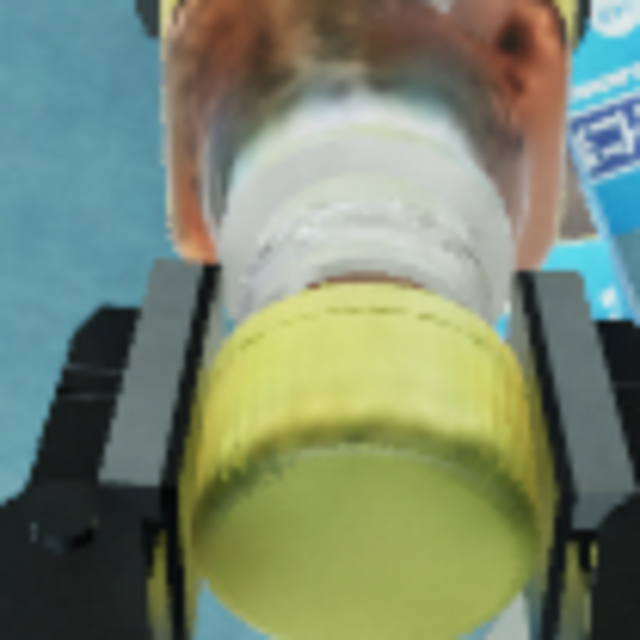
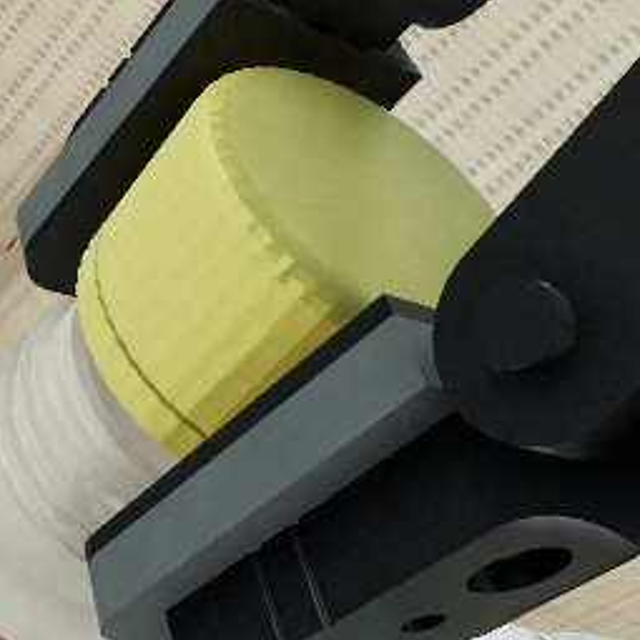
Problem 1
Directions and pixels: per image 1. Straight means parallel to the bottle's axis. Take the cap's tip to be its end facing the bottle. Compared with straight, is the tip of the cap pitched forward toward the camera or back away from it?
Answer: The tip is pitched forward toward the camera.

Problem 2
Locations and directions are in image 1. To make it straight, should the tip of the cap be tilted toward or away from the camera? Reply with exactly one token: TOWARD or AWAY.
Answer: AWAY
